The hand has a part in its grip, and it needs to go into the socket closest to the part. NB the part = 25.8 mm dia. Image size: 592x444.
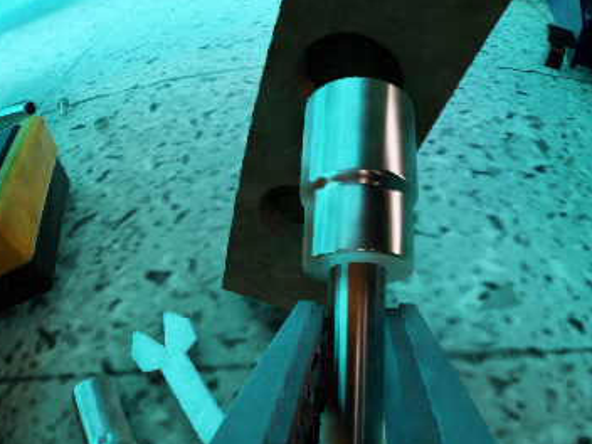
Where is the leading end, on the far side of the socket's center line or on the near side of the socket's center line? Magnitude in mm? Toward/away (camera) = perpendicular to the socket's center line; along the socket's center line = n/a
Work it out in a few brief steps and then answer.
Leading end at [359, 110], socket at [348, 81]
Gap along the axis ≈ 9.8 mm
Pushed straight in, it lands at [366, 93]
Its miss has a component of 5.0 px to the far side
Scale that way ≈ 3.26 px/mm
Offset = 5.0 / 3.26 = 1.5 mm
Answer: 1.5 mm to the far side
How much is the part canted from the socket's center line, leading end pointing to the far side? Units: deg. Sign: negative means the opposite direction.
-18
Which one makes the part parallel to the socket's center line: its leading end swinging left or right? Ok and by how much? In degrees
15 degrees right
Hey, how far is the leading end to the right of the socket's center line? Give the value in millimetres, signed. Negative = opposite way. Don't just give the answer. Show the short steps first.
Leading end at [359, 110], socket at [348, 81]
Gap along the axis ≈ 9.8 mm
Pushed straight in, it lands at [366, 93]
Its miss has a component of 20.8 px right
Scale that way ≈ 3.9 px/mm
Offset = 20.8 / 3.9 = 5.3 mm
Answer: 5.3
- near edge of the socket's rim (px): [367, 35]
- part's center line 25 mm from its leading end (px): [359, 198]
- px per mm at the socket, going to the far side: 3.3
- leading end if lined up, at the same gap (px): [340, 98]
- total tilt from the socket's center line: 24 degrees
